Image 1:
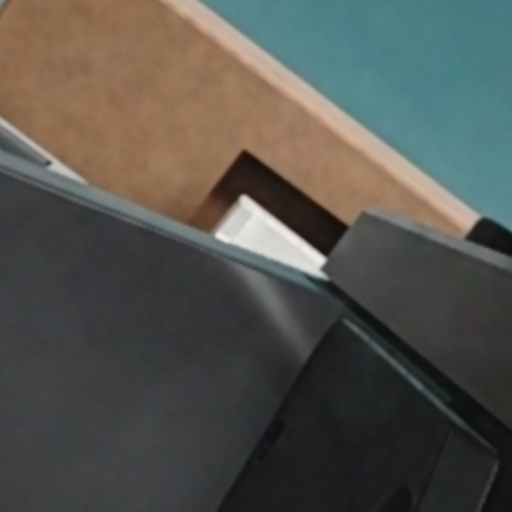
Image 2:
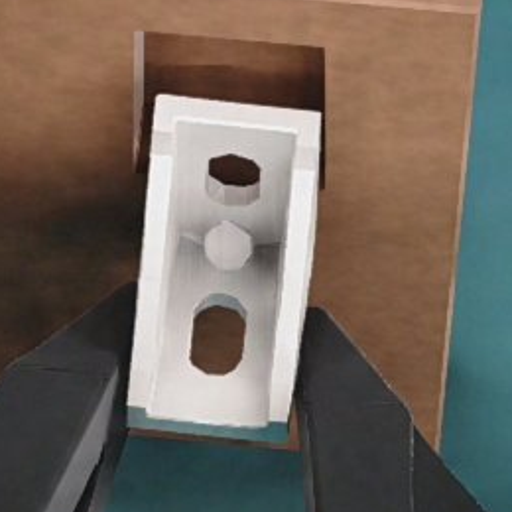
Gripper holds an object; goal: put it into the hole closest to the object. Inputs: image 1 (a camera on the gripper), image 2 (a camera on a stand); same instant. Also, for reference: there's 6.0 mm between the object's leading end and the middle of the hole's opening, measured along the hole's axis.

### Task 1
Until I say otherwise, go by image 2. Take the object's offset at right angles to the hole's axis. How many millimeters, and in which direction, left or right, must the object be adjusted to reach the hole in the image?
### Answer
1 mm, left

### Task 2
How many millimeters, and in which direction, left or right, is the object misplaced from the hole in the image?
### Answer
1 mm, right

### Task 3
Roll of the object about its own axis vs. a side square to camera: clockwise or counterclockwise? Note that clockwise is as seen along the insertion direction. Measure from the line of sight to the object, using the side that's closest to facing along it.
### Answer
Counterclockwise

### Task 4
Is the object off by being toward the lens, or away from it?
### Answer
Away from the lens, 3 mm.

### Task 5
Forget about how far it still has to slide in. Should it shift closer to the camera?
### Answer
Yes

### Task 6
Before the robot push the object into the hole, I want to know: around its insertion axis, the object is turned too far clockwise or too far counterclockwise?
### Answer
Too far clockwise

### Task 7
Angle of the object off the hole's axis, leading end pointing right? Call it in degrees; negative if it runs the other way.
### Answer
0

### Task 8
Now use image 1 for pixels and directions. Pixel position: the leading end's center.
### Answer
(235, 309)

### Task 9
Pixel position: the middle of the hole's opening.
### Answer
(241, 276)

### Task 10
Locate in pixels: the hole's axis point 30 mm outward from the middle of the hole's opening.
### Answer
(226, 353)

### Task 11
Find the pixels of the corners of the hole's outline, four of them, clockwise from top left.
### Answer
(239, 145), (369, 241), (243, 397), (117, 311)

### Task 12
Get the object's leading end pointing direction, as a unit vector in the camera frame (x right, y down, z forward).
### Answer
[0.03, -0.40, 0.92]

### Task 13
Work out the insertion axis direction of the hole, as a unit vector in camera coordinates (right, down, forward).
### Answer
[0.04, -0.42, 0.91]

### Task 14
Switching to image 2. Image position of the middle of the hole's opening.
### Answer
(229, 112)

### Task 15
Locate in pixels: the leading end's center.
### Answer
(234, 168)

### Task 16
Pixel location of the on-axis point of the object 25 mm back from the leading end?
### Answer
(211, 354)

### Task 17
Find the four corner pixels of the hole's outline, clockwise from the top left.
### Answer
(128, 29), (330, 47), (324, 190), (134, 173)

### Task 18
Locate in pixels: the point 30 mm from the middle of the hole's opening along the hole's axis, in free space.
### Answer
(200, 336)

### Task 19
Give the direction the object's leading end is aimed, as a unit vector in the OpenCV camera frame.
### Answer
[0.10, -0.83, 0.56]

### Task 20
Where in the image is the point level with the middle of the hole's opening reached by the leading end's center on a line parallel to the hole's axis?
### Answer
(240, 125)

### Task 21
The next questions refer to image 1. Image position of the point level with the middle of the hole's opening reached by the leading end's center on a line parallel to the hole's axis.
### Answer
(237, 295)

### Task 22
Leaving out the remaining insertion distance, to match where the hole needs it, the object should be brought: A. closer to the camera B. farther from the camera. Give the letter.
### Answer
A

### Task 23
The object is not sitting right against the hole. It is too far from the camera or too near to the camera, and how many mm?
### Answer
Too far from the camera, by 3 mm.
